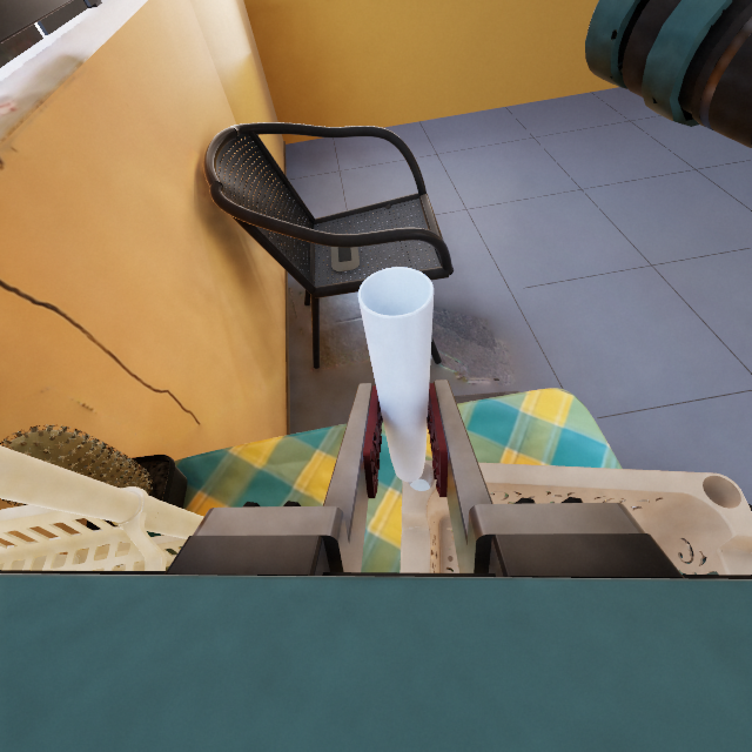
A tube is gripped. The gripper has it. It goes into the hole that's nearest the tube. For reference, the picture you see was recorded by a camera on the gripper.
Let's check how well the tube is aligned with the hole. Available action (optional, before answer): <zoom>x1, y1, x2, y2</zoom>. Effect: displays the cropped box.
<zoom>340, 400, 460, 520</zoom>
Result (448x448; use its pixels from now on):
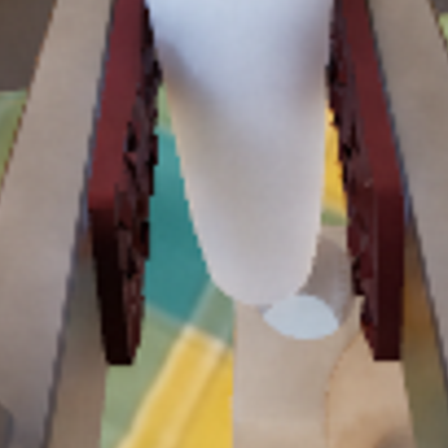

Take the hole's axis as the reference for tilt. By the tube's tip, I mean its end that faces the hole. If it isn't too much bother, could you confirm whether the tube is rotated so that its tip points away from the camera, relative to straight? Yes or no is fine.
No
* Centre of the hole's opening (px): [304, 284]
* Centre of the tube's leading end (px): [259, 253]
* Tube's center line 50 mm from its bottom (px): [247, 94]
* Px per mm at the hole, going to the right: 6.7
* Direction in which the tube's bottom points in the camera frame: [0.11, 0.57, 0.81]
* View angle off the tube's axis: 19.7 deg
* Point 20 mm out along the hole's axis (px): [307, 244]
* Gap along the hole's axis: 16.2 mm
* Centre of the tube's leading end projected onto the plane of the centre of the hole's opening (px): [259, 285]
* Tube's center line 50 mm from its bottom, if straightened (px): [257, 115]
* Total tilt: 3.1 deg
